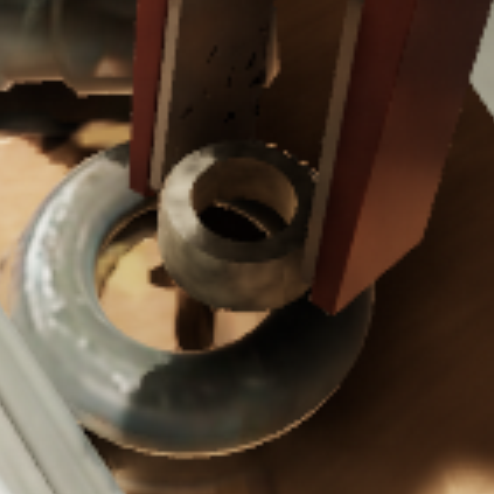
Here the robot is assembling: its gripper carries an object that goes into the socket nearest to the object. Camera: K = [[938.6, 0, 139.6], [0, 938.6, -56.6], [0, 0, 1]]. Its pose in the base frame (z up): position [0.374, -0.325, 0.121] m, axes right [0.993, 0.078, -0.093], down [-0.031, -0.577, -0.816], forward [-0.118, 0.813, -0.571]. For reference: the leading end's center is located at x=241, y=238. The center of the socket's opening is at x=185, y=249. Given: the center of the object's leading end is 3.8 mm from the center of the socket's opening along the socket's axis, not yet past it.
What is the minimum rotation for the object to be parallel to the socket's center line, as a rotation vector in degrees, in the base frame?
[0, -3, 0]
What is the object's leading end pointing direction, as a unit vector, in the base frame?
[-0.06, -0.01, -1.00]
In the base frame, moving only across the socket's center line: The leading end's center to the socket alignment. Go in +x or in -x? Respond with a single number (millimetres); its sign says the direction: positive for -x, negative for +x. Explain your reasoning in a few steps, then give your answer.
Move right ≈ -7.8 mm, along [1.00, 0.08, 0.00]
Move away from the camera ≈ 1.6 mm, along [-0.08, 1.00, 0.00]
x: -7.8 × 1.0 + 1.6 × -0.08 = -7.9 mm
So: 7.9
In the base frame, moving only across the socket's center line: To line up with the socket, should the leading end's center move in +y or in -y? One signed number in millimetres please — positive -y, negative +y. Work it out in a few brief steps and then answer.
Move right ≈ -7.8 mm, along [1.00, 0.08, 0.00]
Move away from the camera ≈ 1.6 mm, along [-0.08, 1.00, 0.00]
y: -7.8 × 0.08 + 1.6 × 1.0 = 1.0 mm
So: -1.0
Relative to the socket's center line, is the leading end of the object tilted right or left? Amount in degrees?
Left, 3 degrees
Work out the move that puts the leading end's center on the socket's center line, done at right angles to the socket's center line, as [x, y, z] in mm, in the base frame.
[-7.9, 1.0, 0.0]
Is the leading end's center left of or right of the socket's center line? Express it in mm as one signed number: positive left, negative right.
-7.8
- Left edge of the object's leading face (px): x=157, y=240
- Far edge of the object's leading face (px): x=234, y=173
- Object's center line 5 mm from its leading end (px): x=242, y=214
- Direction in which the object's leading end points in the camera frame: [0.03, 0.82, 0.57]
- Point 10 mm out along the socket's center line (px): x=180, y=202
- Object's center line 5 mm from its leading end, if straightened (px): x=240, y=214
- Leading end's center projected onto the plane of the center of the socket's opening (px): x=242, y=255
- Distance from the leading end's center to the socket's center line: 8.0 mm
